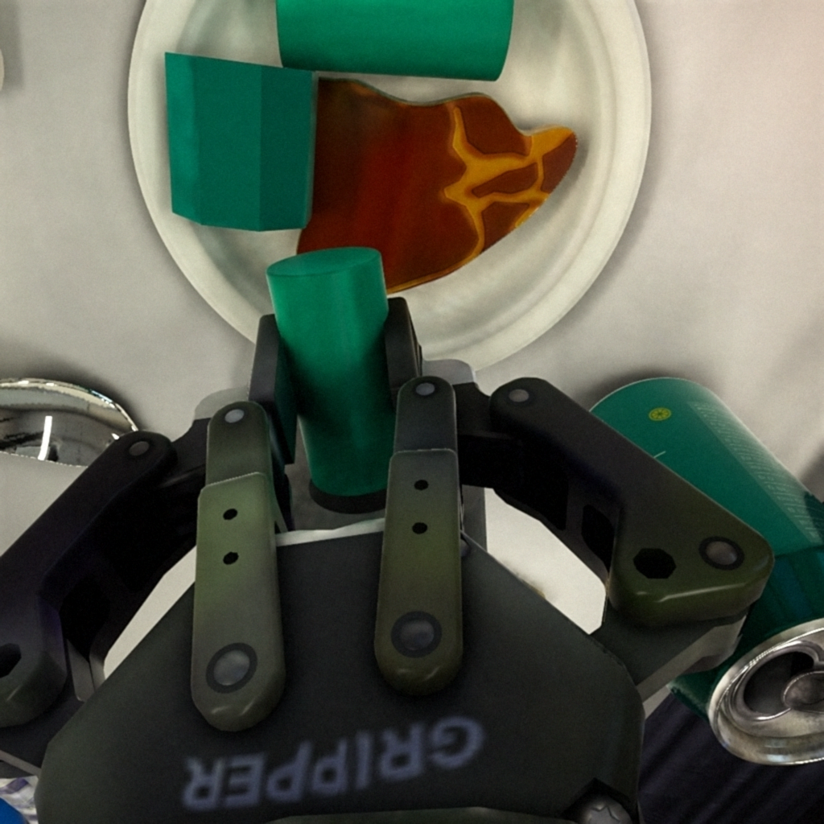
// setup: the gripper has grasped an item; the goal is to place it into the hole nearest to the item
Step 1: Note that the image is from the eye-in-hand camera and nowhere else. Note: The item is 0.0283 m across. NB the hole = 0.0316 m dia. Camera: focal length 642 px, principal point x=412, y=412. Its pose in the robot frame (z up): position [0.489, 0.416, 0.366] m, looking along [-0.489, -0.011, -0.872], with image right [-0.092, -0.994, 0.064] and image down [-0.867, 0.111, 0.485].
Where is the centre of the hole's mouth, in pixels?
x=363, y=479

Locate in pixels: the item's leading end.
x=361, y=468

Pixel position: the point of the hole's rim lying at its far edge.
x=359, y=450

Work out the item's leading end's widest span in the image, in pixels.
100

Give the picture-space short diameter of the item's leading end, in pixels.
50

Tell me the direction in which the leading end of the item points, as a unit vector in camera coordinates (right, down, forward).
[0.12, 0.89, 0.43]

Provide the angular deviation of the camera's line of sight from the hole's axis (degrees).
55

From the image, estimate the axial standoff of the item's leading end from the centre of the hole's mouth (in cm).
0.35

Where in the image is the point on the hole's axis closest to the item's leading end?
x=362, y=469

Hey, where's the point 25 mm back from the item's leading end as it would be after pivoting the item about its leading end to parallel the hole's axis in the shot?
x=348, y=391

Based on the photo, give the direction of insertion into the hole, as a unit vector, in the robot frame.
[-1.00, 0.00, 0.00]

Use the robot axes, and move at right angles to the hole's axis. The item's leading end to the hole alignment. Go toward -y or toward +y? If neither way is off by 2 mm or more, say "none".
none

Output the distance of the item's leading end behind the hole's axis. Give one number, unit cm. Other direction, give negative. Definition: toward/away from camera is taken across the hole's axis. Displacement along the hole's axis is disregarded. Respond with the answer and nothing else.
0.03

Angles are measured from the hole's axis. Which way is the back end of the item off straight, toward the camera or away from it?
Away from the camera, by 4°.

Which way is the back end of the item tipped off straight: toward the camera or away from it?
The back end is tipped away from the camera.

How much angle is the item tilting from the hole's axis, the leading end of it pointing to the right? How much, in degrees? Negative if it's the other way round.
1

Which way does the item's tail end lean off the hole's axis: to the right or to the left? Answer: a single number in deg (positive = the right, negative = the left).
-1

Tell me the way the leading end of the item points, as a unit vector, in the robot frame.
[-1.00, -0.03, 0.06]
